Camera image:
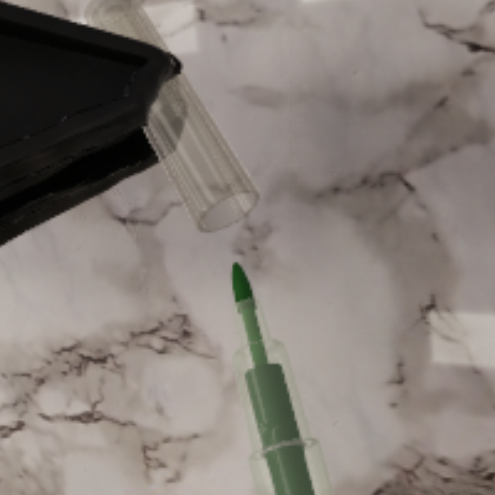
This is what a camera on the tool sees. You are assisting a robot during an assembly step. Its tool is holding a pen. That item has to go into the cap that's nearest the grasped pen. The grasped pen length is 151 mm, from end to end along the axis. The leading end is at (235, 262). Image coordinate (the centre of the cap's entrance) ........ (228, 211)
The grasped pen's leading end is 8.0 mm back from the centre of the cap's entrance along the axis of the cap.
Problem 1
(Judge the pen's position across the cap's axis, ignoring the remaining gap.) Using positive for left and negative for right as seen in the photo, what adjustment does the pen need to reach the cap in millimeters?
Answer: -2.9 mm

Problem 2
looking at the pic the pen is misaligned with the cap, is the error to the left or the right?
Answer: to the left

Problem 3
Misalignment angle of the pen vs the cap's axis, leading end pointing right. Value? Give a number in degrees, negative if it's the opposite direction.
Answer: 15

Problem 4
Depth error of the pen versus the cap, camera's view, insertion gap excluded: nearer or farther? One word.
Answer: nearer
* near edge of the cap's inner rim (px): (222, 201)
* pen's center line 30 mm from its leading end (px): (289, 472)
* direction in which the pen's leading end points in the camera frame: [-0.22, -0.89, 0.39]
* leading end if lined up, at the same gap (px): (255, 256)
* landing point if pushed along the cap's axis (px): (208, 217)
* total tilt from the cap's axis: 15 degrees
